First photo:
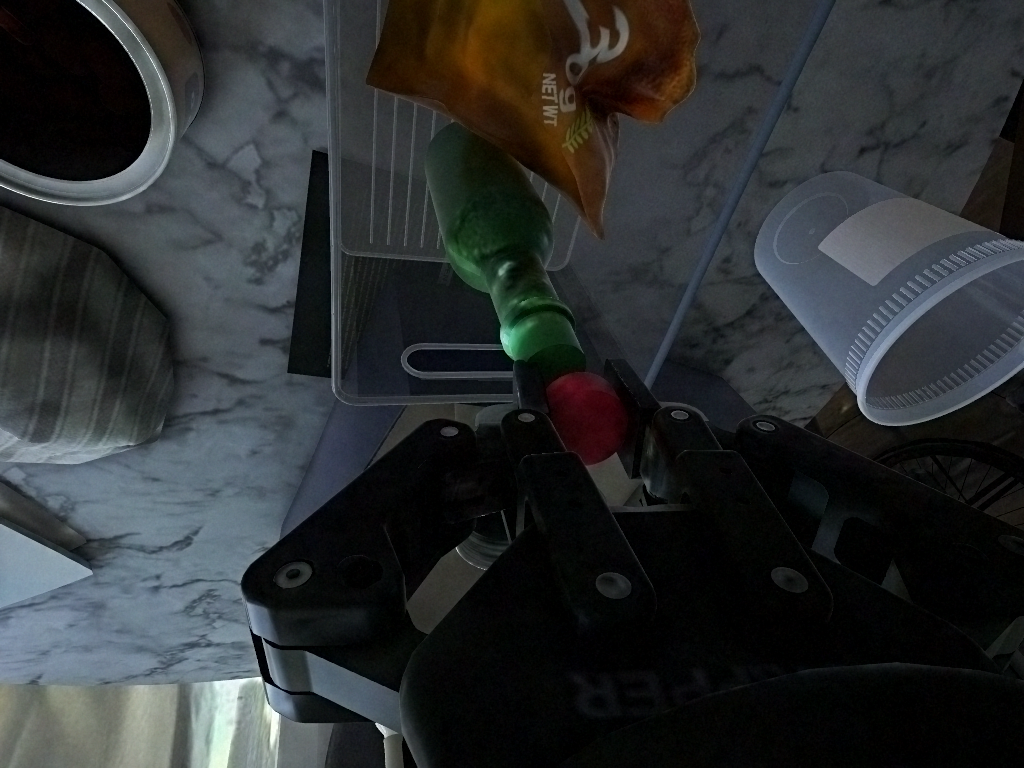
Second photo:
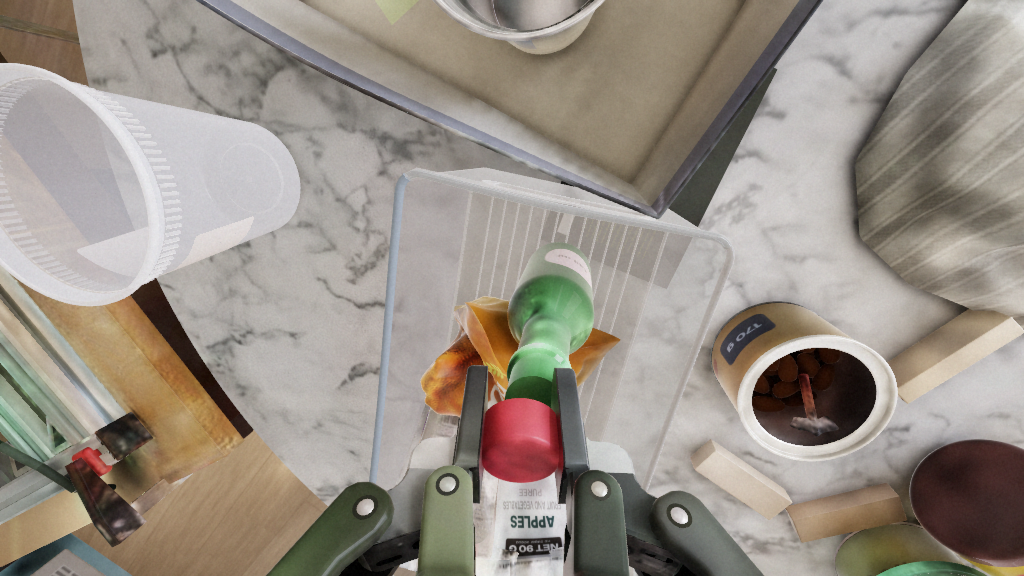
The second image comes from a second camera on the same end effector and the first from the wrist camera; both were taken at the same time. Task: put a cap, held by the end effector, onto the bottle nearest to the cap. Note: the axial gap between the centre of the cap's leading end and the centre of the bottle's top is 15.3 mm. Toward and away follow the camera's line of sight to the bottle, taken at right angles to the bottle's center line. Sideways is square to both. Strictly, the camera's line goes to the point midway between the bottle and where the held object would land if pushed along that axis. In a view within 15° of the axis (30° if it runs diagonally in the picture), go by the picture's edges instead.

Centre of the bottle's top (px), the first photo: (554, 370)
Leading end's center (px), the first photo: (577, 408)
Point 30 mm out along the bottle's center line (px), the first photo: (584, 441)
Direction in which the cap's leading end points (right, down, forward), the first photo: [-0.10, -0.42, 0.90]
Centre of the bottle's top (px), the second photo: (534, 402)
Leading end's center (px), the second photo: (520, 422)
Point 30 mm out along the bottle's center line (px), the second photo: (523, 460)
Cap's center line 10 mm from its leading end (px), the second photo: (519, 450)
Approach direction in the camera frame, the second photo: [0.15, -0.30, 0.94]
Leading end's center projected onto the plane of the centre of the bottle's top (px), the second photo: (526, 396)
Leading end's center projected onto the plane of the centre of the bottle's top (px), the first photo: (562, 374)
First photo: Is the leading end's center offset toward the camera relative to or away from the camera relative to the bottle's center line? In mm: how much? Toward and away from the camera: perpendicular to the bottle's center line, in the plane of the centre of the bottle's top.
Away, 3 mm
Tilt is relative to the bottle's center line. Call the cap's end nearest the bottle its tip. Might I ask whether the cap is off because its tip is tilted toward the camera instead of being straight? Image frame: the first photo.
No
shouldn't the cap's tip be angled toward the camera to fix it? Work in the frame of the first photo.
yes
